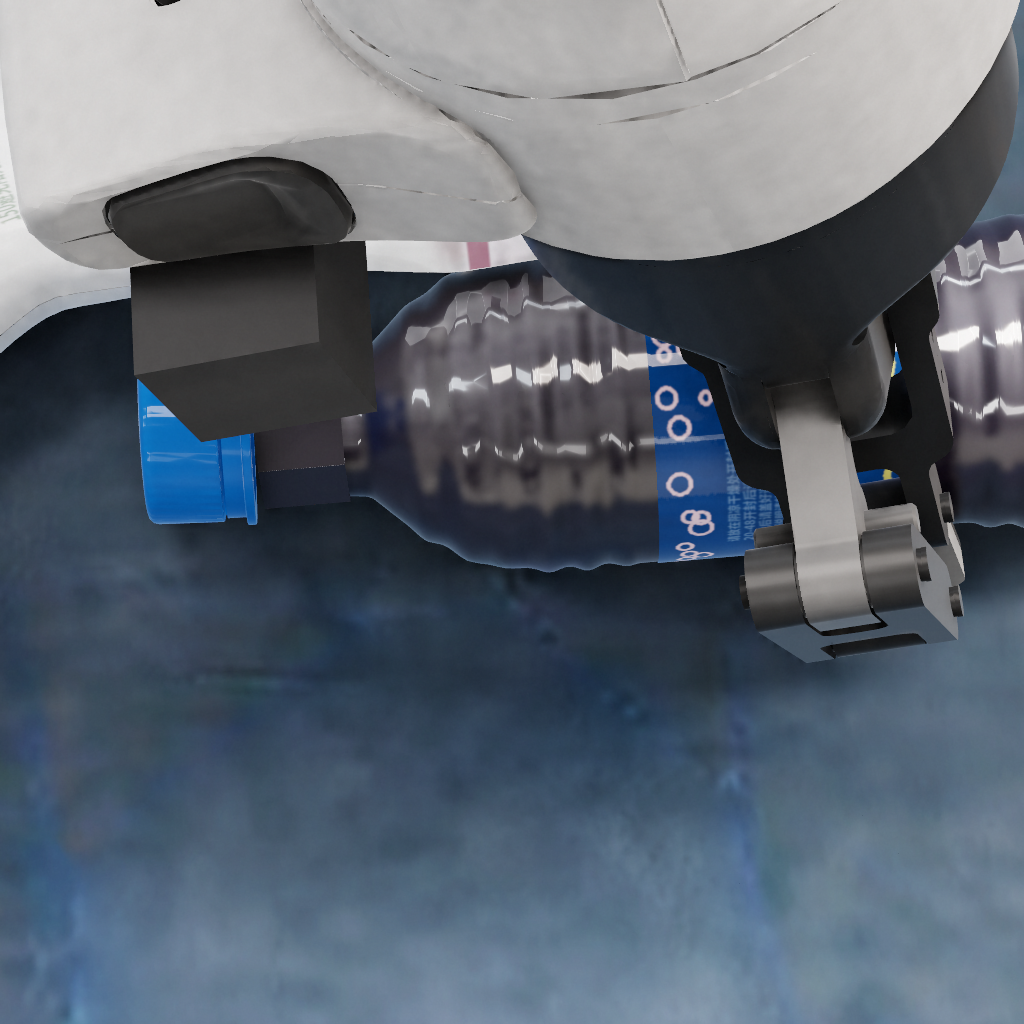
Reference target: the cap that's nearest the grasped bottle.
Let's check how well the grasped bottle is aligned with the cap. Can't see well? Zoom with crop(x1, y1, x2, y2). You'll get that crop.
crop(100, 190, 660, 750)
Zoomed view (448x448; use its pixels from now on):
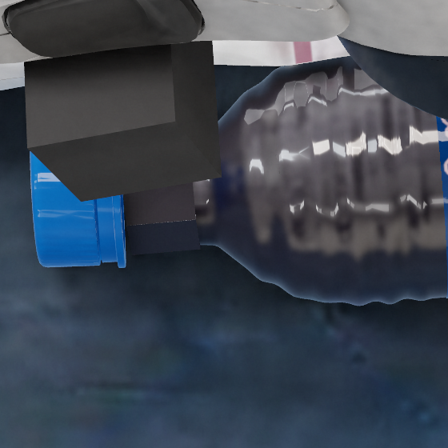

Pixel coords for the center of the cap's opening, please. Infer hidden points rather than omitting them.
(121, 192)

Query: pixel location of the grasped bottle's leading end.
(128, 196)

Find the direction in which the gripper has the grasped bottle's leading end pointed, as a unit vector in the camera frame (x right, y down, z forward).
[-1.00, 0.09, 0.00]

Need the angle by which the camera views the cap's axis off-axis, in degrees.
88.7

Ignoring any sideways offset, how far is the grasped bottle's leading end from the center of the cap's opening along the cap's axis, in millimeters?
1.4 mm

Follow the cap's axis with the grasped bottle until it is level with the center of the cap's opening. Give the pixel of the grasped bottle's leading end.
(121, 197)

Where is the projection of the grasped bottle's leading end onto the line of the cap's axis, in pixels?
(127, 191)

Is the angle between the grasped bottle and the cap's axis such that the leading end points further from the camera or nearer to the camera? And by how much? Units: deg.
3.3° further

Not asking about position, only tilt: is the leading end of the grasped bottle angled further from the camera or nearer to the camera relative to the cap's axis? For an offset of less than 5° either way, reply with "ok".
ok

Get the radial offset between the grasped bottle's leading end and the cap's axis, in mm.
2.3
